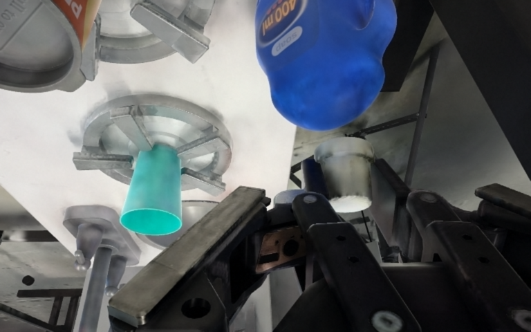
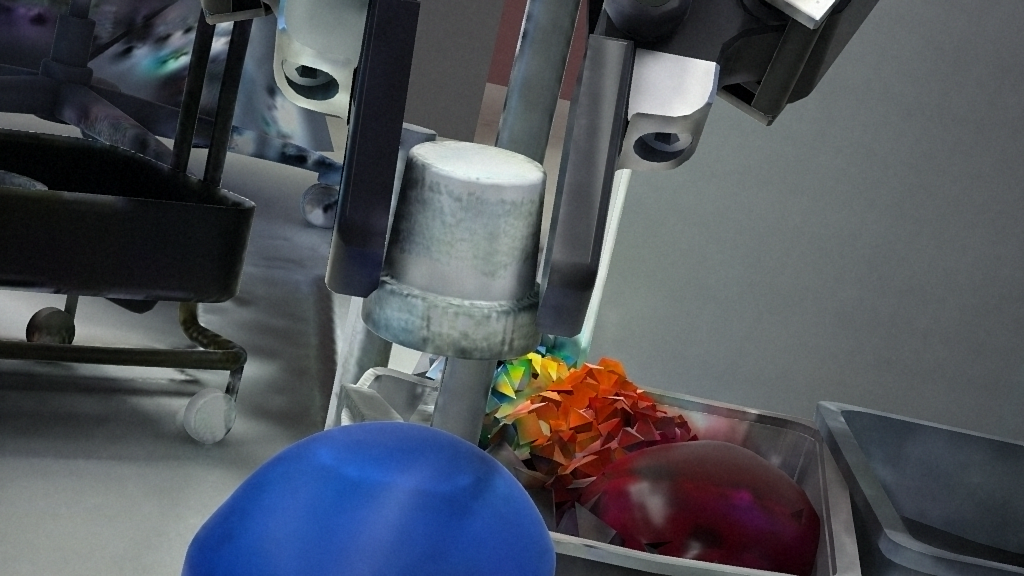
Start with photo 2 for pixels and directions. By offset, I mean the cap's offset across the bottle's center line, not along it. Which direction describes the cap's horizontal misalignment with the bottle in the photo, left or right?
Right

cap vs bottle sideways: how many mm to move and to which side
1.0 mm, left

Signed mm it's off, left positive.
-1.0 mm

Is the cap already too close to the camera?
Yes

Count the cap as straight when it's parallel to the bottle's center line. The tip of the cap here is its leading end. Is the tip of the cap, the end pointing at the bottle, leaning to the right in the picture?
Yes

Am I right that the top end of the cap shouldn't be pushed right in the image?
No

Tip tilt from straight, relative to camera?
8° away from the camera.
